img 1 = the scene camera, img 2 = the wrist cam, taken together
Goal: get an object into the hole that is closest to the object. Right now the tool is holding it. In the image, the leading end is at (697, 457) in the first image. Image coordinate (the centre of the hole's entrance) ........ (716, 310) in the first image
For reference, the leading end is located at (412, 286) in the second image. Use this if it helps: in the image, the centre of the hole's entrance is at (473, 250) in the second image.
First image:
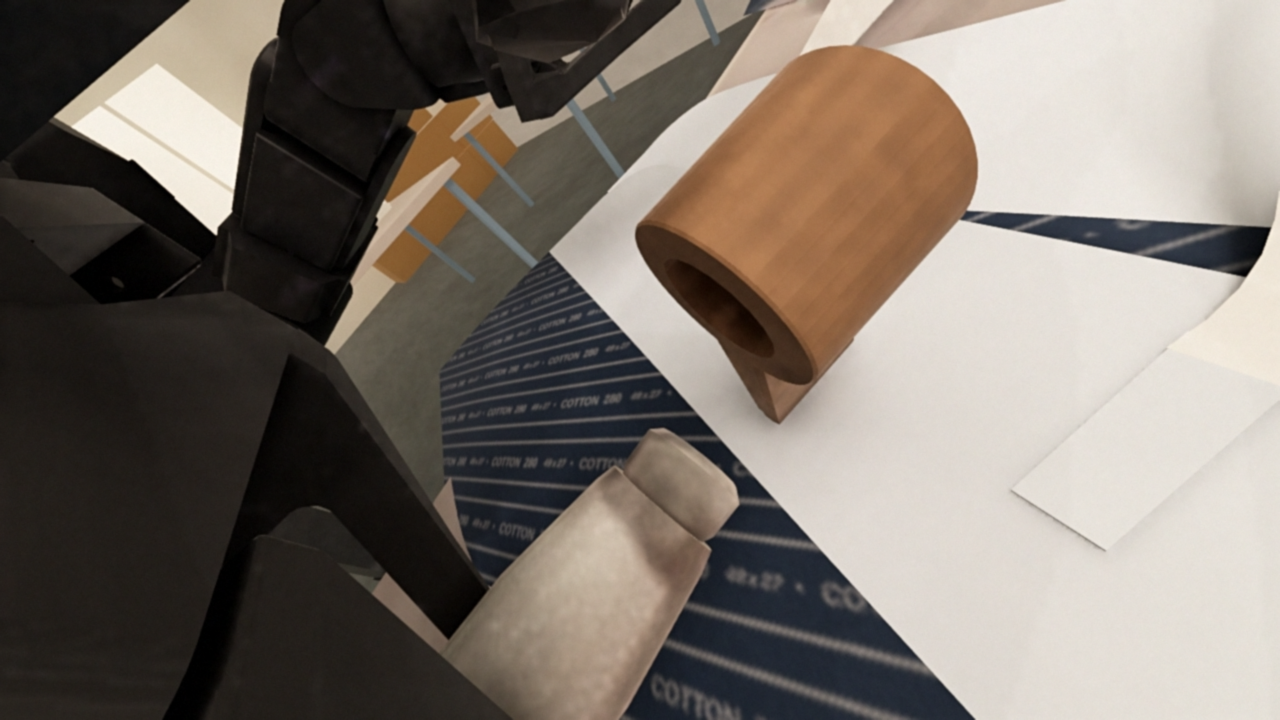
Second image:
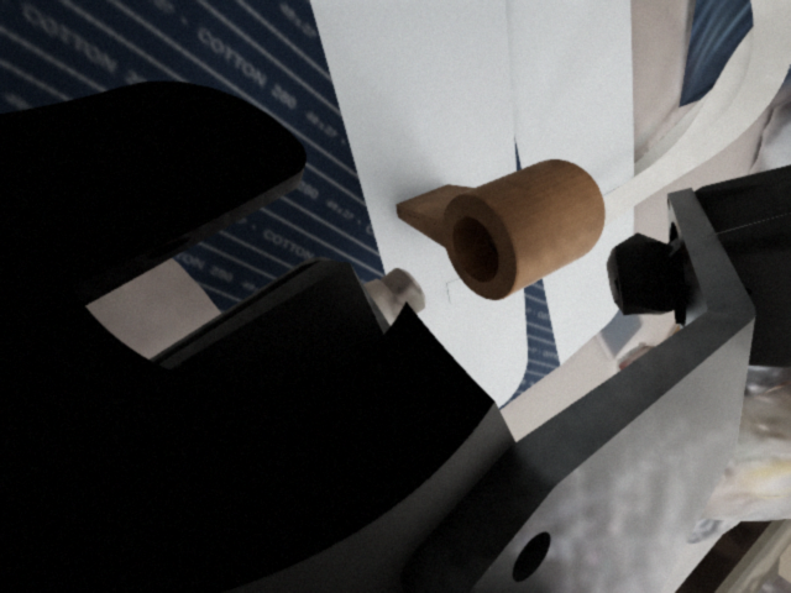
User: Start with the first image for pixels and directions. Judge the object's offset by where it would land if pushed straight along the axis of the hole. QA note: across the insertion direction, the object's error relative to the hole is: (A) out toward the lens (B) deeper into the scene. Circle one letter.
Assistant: B
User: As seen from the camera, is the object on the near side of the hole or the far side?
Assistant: far
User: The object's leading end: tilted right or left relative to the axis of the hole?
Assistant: Left
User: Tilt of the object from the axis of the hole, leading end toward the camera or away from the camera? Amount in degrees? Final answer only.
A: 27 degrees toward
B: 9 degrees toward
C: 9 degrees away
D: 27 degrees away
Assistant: C
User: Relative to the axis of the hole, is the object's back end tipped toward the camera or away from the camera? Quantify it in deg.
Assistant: Toward, 9 degrees
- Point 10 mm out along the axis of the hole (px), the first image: (682, 347)
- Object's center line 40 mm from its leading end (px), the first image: (565, 631)
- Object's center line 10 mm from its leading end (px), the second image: (395, 298)
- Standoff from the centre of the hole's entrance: 24.1 mm
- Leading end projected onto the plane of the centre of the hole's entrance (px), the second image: (456, 265)
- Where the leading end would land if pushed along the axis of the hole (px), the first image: (776, 370)
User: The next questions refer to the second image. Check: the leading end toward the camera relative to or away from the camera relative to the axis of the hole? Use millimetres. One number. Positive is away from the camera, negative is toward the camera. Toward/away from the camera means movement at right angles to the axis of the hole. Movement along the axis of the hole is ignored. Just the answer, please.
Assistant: 17.6
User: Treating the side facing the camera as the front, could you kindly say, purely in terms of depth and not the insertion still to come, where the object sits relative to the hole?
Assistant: Behind it
